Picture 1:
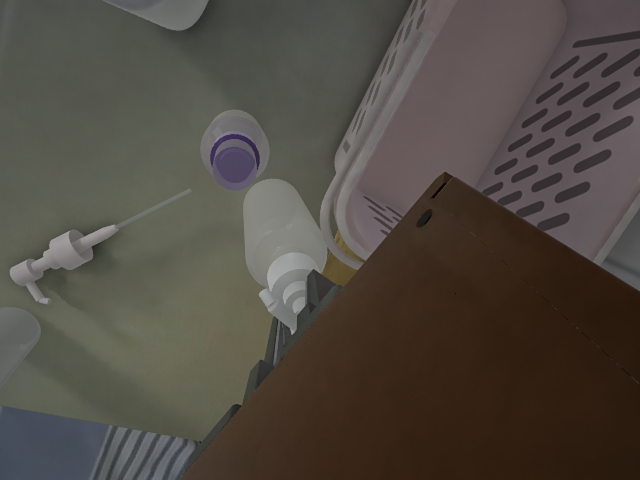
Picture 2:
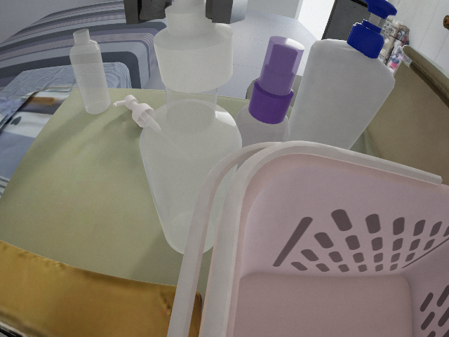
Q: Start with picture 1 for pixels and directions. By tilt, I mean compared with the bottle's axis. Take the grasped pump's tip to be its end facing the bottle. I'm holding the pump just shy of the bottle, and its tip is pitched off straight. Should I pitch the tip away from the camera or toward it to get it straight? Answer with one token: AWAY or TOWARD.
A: AWAY

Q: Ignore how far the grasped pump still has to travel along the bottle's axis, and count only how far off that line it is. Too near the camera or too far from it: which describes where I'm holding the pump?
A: Too near the camera.

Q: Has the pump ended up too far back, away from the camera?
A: No

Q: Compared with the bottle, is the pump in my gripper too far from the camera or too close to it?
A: It's too close to the camera.
